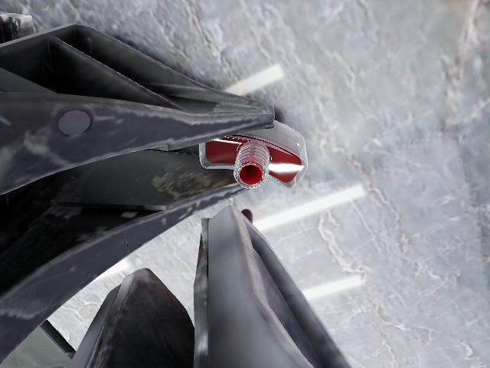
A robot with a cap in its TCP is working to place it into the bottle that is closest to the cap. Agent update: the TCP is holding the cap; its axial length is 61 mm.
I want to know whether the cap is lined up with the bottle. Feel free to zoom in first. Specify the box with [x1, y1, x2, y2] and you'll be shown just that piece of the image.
[200, 140, 300, 240]
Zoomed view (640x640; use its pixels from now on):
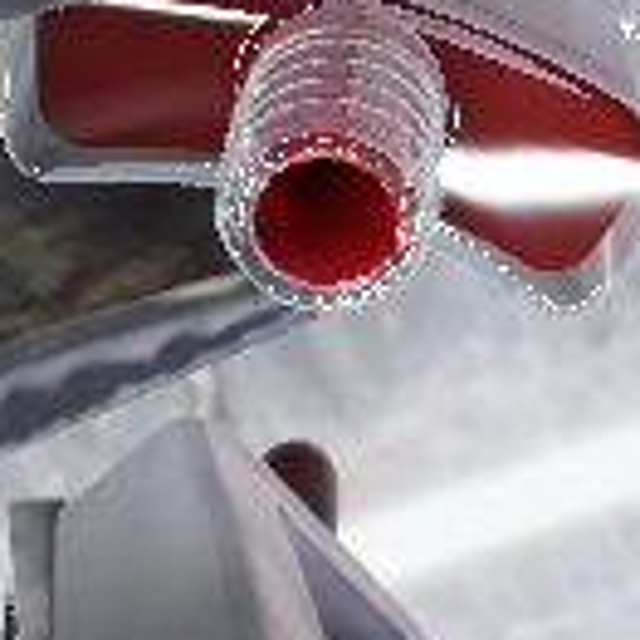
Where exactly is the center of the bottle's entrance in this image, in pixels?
[325, 223]
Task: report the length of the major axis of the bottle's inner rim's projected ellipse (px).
142 px
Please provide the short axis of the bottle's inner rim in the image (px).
127 px
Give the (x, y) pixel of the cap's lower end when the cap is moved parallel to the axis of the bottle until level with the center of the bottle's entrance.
[323, 256]
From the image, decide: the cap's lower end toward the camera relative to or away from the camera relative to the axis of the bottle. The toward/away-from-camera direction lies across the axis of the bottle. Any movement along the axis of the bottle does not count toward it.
away
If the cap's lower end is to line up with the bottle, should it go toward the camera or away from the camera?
toward
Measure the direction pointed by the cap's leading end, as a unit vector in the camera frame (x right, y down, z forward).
[-0.02, -0.46, 0.89]
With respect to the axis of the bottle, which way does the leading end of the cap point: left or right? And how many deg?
Hard to tell from this view: somewhere between 18° left and 16° right. A closer look or another angle would help.
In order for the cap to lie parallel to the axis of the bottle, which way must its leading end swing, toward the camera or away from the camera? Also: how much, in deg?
Unclear from this view: somewhere between 12° toward and 22° away. I'd look again from closer, or from another side.
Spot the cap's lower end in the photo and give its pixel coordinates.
[295, 469]
